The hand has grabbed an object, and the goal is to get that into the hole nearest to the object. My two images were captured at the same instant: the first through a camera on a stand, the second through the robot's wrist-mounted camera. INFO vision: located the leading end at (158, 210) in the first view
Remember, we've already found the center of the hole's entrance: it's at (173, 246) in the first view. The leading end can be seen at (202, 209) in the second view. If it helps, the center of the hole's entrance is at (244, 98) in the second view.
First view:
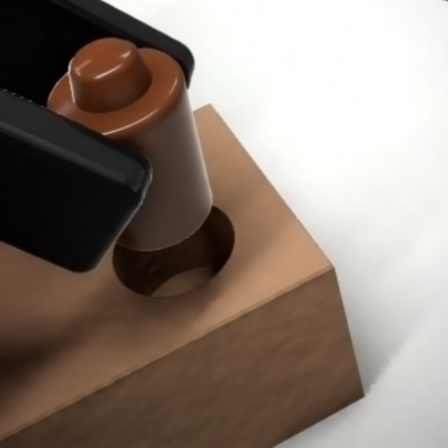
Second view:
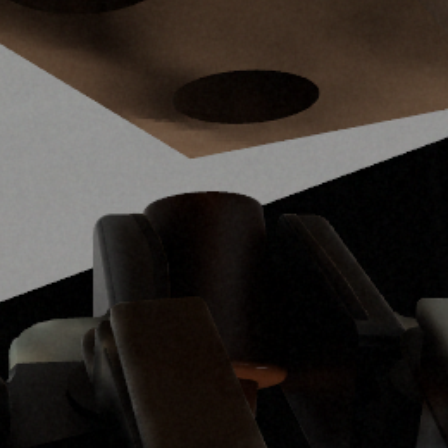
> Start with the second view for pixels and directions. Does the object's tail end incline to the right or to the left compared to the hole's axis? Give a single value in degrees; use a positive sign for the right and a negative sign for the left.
1
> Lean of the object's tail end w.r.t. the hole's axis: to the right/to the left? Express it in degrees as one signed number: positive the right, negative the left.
1
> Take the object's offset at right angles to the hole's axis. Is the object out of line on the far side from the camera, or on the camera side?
On the far side from the camera, 2.1 mm.
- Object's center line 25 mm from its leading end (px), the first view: (111, 83)
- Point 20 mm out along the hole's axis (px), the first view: (141, 161)
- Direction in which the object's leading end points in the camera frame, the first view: [0.20, 0.76, 0.62]
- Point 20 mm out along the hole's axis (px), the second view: (254, 232)
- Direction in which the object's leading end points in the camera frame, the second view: [-0.01, -0.91, 0.41]
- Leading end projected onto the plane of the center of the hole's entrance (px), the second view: (196, 106)
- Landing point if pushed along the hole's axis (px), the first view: (184, 276)
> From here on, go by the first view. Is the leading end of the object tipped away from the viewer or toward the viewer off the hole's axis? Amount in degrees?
Toward, 1°
